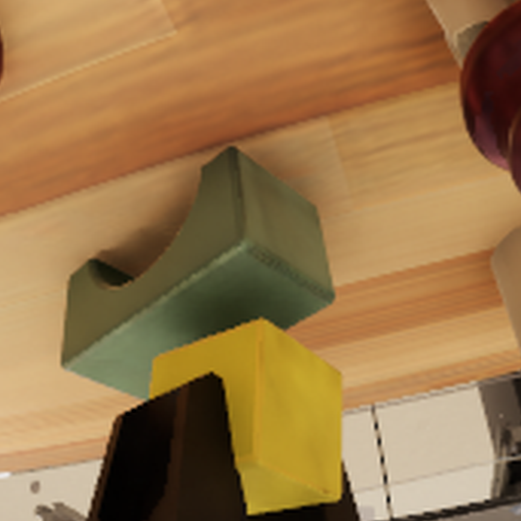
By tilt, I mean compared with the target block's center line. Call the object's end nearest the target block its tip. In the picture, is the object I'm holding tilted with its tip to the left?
No
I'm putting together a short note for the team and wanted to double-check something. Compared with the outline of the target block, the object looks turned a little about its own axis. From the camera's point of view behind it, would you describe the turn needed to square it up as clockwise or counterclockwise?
Counterclockwise
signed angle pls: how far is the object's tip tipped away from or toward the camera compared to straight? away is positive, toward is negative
-3.9°
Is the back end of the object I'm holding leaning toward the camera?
No.
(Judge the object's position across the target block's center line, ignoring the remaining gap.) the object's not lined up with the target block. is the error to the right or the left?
to the right
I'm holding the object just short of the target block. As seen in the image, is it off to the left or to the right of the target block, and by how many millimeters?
To the right, 12.6 mm
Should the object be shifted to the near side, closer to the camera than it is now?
No
